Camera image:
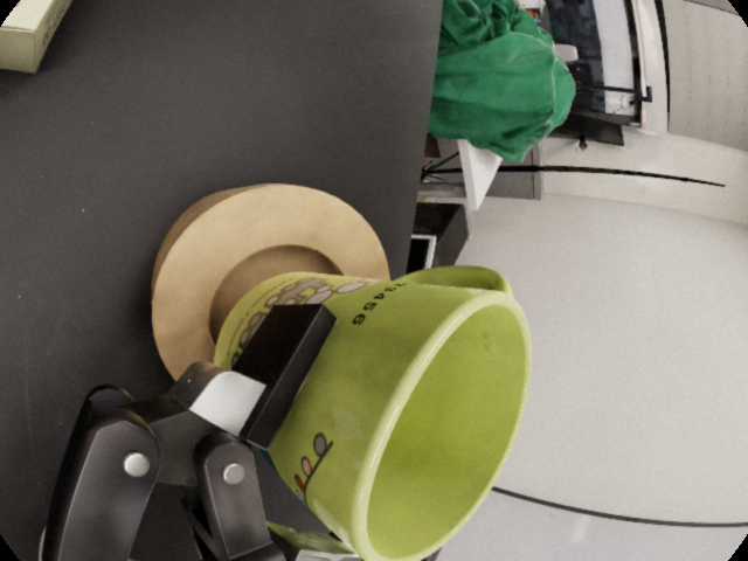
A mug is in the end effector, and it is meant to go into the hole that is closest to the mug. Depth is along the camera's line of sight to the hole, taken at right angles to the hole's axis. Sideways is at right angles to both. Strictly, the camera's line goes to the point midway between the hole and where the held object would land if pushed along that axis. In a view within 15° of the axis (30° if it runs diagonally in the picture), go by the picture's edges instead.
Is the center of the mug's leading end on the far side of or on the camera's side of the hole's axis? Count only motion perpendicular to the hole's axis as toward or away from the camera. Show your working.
Leading end at (297, 358), hole at (284, 319)
Gap along the axis ≈ 31.8 mm
Pushed straight in, it lands at (277, 329)
Its miss has a component of 4.0 px away from the camera
Scale that way ≈ 1.5 px/mm
Offset = 4.0 / 1.5 = 2.7 mm
Final answer: Far side
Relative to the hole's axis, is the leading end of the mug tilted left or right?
Left
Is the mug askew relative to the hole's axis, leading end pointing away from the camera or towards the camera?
Away
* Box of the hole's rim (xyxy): [209, 244, 350, 382]
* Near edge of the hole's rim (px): (245, 258)
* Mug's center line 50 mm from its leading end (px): (365, 395)
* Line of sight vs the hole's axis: 32 deg
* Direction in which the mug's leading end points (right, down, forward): [-0.68, -0.08, 0.73]
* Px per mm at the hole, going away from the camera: 1.5
